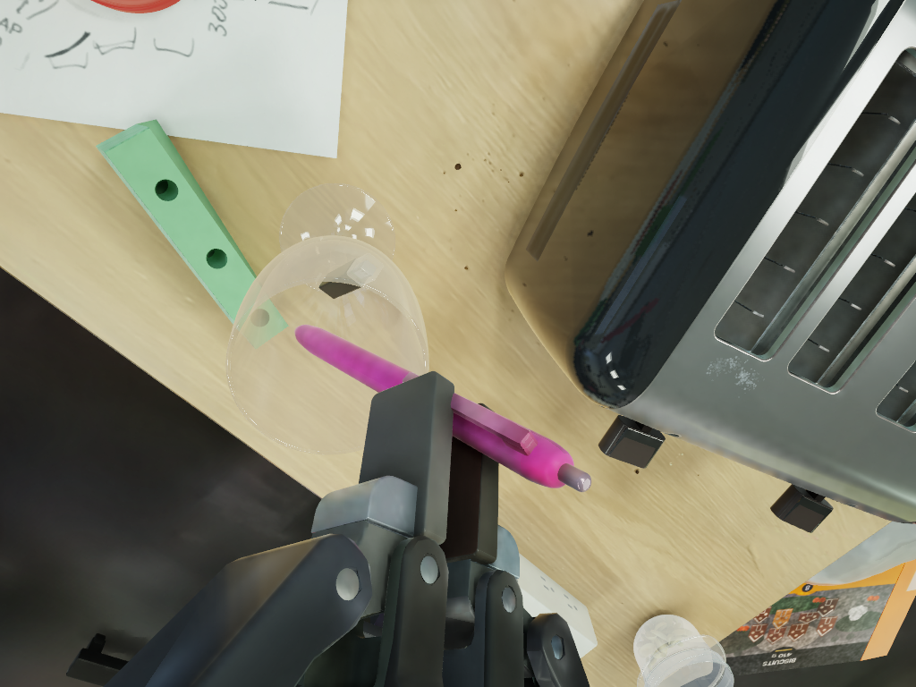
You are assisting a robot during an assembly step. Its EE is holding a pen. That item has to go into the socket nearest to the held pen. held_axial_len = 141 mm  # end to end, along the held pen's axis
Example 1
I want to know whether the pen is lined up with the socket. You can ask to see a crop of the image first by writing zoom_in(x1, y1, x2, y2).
zoom_in(160, 200, 380, 420)
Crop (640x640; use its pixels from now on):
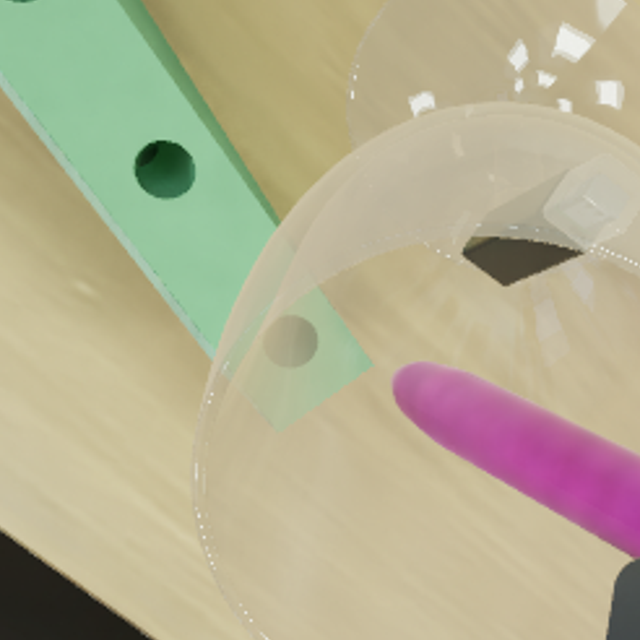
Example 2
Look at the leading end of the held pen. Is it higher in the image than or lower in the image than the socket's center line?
Higher
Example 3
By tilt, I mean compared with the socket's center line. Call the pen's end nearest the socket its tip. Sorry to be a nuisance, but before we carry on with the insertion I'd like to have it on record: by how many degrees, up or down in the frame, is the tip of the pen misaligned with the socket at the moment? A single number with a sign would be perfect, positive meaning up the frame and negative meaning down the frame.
-5°
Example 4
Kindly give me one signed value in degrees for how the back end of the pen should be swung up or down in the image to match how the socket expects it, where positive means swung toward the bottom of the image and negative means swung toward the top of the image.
+5°
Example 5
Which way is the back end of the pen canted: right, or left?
It's canted right.
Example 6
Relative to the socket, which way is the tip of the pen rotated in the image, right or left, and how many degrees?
Left, 3 degrees
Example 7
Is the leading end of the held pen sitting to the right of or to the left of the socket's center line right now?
Left
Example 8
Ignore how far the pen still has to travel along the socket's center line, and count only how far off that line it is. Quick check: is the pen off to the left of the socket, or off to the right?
It's off to the left.
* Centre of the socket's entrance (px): (165, 170)
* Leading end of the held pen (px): (400, 378)
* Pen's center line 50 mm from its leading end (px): (583, 476)
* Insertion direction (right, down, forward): [-0.56, -0.31, 0.77]
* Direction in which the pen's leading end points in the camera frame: [-0.59, -0.22, 0.77]
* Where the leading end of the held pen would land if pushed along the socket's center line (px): (136, 154)
